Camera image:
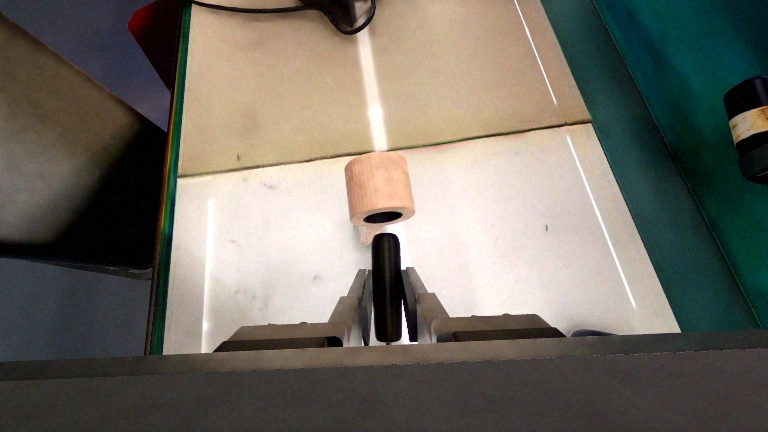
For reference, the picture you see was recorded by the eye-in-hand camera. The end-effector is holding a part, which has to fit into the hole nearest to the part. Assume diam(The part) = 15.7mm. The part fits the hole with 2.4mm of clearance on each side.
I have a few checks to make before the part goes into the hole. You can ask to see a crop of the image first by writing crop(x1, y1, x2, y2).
crop(310, 180, 480, 350)
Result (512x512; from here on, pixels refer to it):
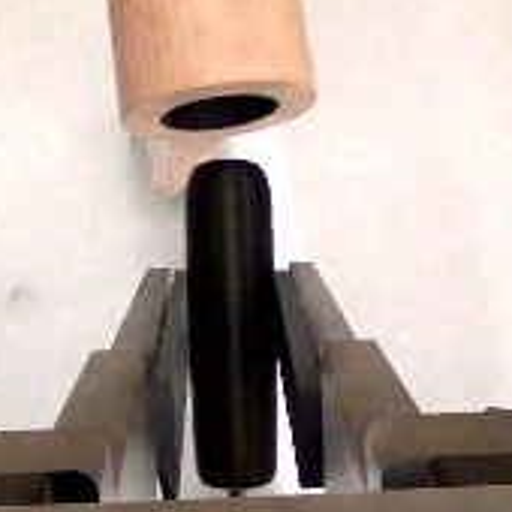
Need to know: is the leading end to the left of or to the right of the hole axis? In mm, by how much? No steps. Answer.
0.1 mm left
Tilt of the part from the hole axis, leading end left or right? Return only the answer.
Right
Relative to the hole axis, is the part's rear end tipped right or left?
Left
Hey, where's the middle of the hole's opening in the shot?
(220,113)
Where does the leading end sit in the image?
(226,163)
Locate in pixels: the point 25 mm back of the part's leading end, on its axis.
(231,306)
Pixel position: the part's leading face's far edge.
(228,170)
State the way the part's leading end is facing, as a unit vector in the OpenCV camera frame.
[-0.03, -0.96, 0.27]
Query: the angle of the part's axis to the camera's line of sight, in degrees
78
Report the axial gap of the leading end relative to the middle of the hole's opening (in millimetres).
9.4
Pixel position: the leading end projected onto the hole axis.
(227,163)
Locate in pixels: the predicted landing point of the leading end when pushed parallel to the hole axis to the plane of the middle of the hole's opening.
(219,113)
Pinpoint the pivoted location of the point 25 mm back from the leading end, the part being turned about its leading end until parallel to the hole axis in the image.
(247,304)
